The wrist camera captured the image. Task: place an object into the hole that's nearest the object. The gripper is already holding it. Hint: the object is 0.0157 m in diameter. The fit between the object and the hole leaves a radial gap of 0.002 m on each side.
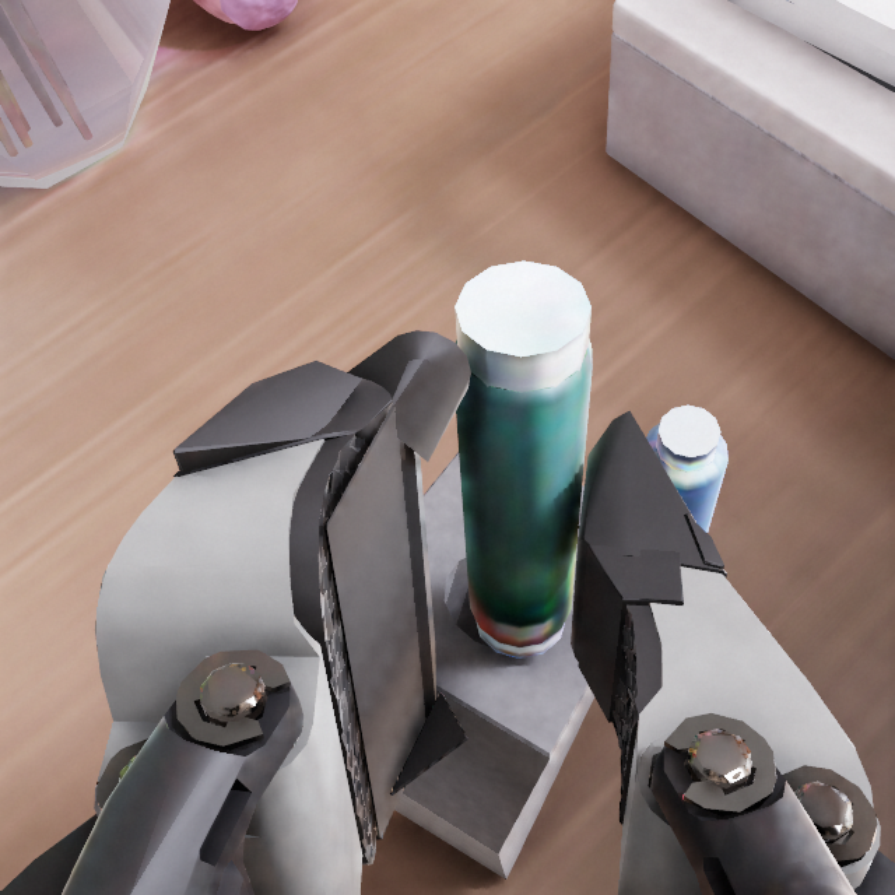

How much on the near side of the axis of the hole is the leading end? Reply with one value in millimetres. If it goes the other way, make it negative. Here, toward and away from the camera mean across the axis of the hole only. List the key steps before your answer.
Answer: Leading end at [520, 616], hole at [503, 598]
Gap along the axis ≈ 3.2 mm
Pushed straight in, it lands at [516, 627]
Its miss has a component of 22.3 px to the near side
Scale that way ≈ 5.11 px/mm
Offset = 22.3 / 5.11 = 4.4 mm
Final answer: 4.4
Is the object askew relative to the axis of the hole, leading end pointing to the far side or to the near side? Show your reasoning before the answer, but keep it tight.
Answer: Leading end at [520, 616]
50 mm back along its center line: [522, 411]
If it were straight, that would be at [610, 393]
The difference has a component of 40.3 px to the near side
At about 5.65 px/mm, that's 40.3 / 5.65 = 7.1 mm
Its tail end leans asin(7.1 / 50) = 8° that way, so its leading end points to the far side
Final answer: Far side
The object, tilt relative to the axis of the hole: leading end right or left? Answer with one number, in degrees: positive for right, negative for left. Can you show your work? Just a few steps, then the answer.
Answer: Leading end at [520, 616]
50 mm back along its center line: [522, 411]
If it were straight, that would be at [610, 393]
The difference has a component of 74.9 px left
At about 8.37 px/mm, that's 74.9 / 8.37 = 8.9 mm
Its tail end leans asin(8.9 / 50) = 10° that way, so its leading end points right
Final answer: 10
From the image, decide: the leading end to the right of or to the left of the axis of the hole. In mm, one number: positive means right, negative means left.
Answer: 3.5
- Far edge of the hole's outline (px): [521, 554]
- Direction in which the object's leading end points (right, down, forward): [0.05, 0.62, 0.79]
